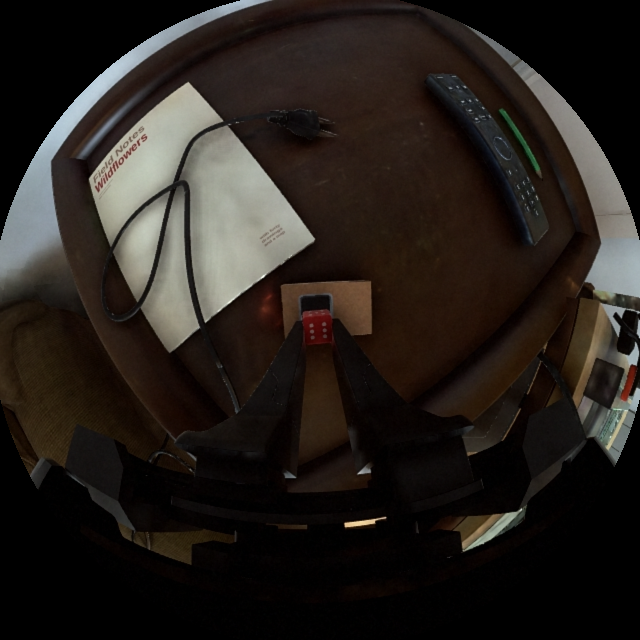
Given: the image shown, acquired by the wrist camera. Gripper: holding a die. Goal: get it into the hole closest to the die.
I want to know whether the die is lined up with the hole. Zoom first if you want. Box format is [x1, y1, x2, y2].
[280, 290, 380, 390]
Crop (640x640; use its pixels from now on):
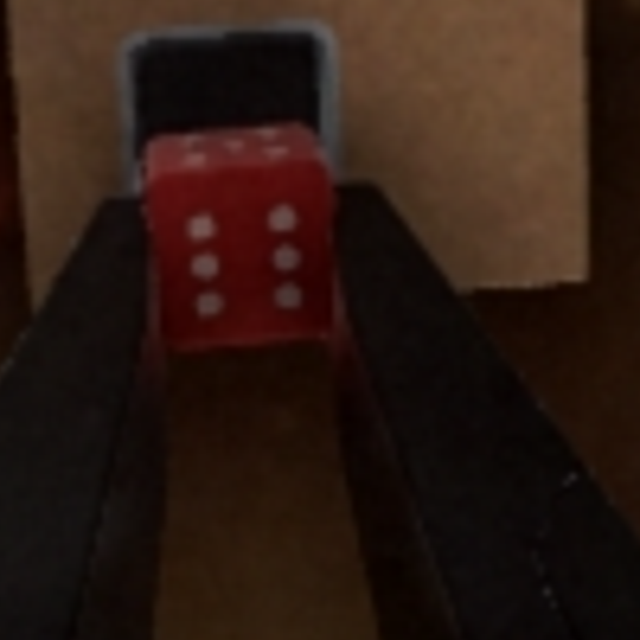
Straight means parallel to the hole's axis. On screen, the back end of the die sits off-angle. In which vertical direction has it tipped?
Down
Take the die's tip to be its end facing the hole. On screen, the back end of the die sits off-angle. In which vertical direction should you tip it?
Up
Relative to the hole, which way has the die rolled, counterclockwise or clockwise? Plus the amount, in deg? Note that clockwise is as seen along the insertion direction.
2 degrees counterclockwise
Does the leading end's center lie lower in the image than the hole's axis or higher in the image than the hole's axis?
Lower
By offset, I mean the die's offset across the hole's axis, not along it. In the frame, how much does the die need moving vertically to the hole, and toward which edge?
6.0 mm, toward the top edge
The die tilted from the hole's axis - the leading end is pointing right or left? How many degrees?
0 degrees
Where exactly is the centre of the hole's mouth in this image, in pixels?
(232, 134)
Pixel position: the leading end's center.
(235, 208)
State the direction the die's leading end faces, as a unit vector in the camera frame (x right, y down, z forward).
[-0.07, -0.27, 0.96]
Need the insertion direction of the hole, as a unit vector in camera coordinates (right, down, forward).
[-0.06, -0.19, 0.98]
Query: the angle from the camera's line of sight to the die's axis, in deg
17
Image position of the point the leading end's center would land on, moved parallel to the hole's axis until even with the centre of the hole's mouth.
(234, 204)
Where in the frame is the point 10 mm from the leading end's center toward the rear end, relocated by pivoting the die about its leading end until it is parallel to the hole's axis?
(241, 235)
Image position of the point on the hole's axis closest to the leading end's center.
(232, 137)
